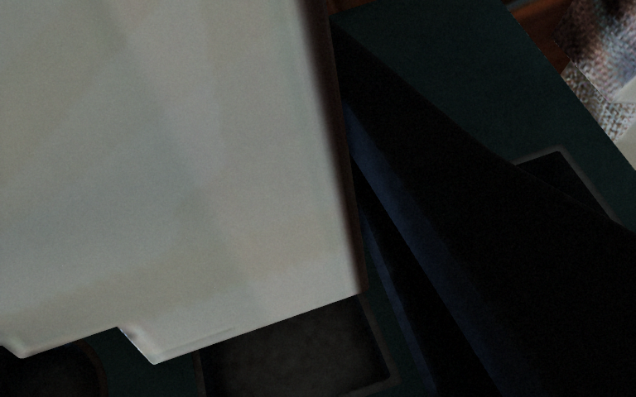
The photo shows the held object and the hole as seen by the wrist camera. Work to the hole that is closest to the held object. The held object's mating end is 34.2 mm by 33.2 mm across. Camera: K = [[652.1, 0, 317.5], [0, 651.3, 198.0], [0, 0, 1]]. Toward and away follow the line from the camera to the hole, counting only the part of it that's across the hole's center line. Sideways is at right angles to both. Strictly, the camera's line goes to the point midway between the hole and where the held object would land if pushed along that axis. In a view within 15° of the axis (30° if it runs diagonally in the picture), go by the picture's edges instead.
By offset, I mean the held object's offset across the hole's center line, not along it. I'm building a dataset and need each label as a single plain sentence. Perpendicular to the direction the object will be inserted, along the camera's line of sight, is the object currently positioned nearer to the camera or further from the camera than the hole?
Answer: It is positioned further from the camera.
